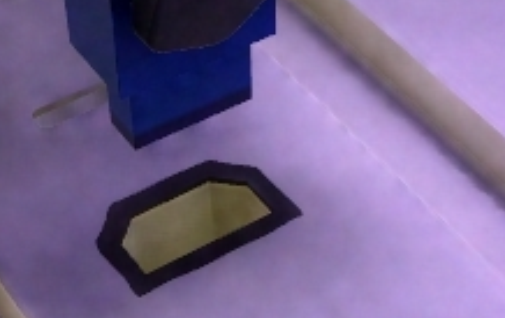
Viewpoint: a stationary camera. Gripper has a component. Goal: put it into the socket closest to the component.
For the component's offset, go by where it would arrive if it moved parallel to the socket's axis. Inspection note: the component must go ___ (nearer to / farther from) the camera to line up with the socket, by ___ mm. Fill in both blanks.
Nearer to, 7 mm
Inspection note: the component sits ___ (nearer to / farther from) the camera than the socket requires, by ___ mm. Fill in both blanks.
Farther from, 7 mm
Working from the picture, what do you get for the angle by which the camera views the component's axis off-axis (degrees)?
48.2
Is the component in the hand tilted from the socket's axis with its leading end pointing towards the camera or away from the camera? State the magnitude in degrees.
0.6° away
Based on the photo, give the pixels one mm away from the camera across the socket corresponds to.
5.8
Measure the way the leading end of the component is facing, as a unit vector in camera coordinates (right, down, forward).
[0.02, 0.70, 0.72]
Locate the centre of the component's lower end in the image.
(177, 105)
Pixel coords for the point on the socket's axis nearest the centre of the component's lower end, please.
(182, 142)
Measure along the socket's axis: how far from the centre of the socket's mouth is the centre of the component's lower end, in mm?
13 mm
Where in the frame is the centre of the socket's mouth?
(190, 218)
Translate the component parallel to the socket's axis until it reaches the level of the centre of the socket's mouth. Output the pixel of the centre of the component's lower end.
(185, 181)
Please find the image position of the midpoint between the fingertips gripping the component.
(157, 9)
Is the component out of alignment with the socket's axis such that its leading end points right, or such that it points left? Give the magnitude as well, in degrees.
1.6° left
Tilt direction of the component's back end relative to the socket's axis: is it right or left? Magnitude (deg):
1.6° right
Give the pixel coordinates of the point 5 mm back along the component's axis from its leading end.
(175, 73)
